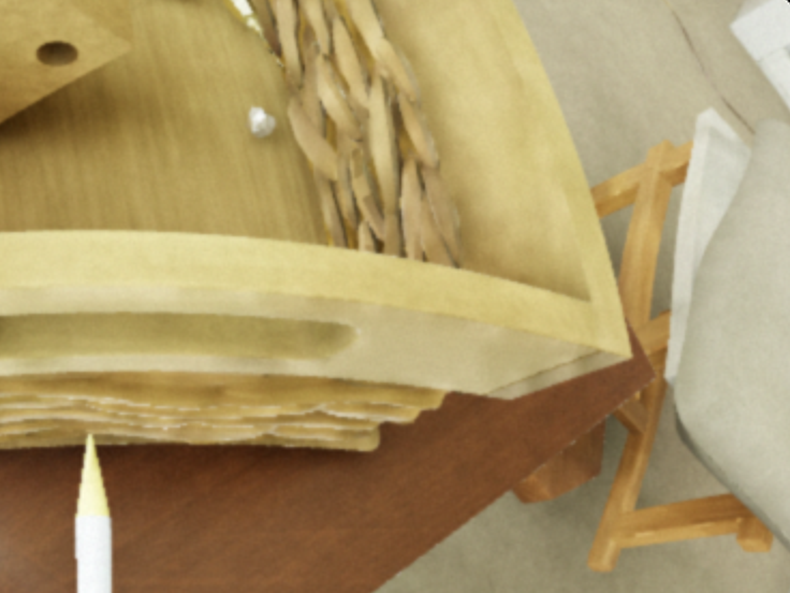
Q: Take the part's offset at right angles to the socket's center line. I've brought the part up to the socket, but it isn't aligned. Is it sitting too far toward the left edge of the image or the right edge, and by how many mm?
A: The right edge, 1.8 mm
